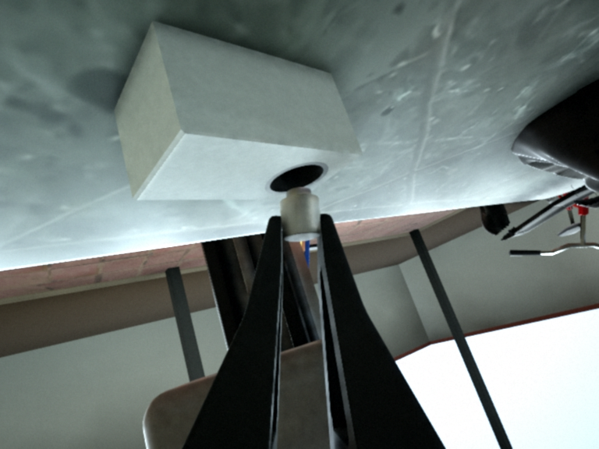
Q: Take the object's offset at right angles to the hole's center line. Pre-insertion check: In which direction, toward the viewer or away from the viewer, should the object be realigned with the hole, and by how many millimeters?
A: Toward the viewer, 6.4 mm

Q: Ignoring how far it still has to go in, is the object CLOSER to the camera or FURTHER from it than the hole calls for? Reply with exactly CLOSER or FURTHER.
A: FURTHER

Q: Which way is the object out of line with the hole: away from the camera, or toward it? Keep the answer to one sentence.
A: It is out of line away from the camera.

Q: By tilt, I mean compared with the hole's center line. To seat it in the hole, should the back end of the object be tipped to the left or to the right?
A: right

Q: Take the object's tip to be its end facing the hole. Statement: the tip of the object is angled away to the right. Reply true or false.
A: true
